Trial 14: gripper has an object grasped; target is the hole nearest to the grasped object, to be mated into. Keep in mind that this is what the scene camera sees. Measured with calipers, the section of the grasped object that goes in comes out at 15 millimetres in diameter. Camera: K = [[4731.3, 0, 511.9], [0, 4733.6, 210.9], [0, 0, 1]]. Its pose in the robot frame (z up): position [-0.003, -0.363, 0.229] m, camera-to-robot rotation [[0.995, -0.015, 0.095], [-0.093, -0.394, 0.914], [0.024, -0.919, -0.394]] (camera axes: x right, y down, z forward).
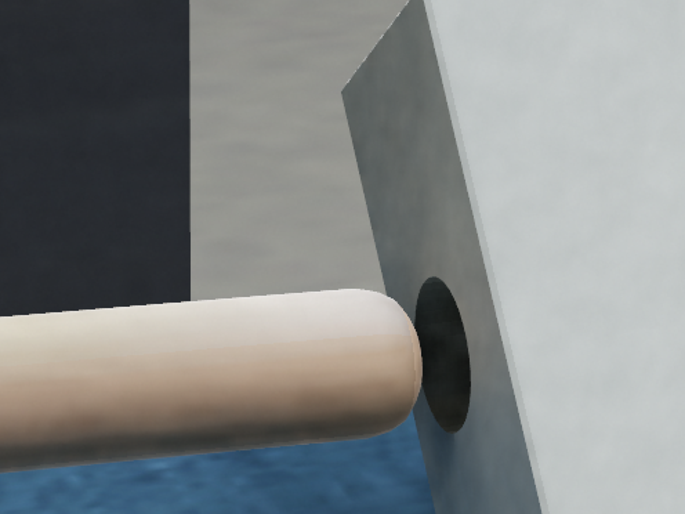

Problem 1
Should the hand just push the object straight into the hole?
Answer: No. Swing the object's back end 3 degrees down in the image, pivoting on its leading end. Then push it straight in.

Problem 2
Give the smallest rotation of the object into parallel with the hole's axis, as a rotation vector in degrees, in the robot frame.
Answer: [1, -3, 1]

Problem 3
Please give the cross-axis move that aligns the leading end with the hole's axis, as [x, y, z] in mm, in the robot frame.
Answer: [0.0, 0.0, 0.0]
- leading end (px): (408, 359)
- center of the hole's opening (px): (442, 355)
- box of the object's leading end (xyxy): [387, 297, 429, 421]
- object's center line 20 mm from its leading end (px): (214, 377)
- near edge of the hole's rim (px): (468, 351)
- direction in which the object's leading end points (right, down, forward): [0.93, -0.08, 0.35]
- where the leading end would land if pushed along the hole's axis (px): (442, 354)
